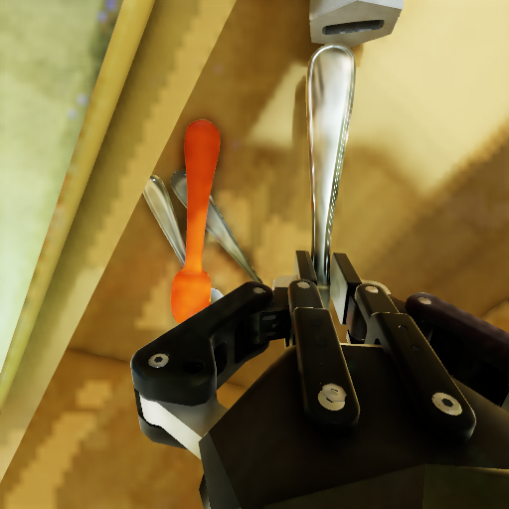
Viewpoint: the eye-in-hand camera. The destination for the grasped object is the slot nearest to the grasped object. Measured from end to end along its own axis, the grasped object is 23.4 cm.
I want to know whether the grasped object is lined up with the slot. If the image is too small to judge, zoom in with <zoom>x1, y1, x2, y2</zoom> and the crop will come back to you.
<zoom>190, 0, 440, 250</zoom>
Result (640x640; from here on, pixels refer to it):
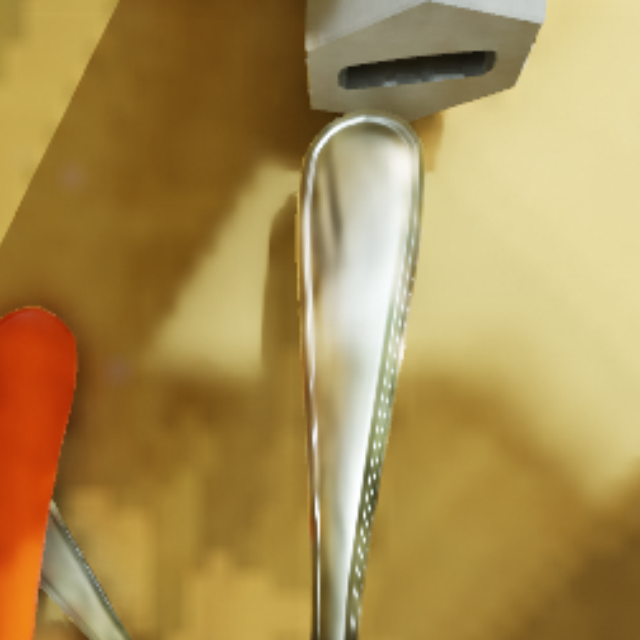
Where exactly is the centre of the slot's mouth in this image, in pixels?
(415, 70)
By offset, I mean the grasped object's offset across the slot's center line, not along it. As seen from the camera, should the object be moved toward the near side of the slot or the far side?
near
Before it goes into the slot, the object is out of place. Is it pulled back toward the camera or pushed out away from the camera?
Pushed out
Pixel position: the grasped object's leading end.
(365, 115)
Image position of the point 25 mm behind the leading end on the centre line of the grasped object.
(356, 265)
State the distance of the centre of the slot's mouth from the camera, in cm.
17.1 cm
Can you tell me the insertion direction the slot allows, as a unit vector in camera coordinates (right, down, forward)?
[-0.01, -0.98, -0.21]
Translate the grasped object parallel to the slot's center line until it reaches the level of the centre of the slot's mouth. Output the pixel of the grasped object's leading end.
(365, 95)
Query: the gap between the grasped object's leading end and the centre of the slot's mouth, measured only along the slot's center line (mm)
3
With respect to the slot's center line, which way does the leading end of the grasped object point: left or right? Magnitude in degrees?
1 deg right
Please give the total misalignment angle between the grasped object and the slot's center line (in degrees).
1
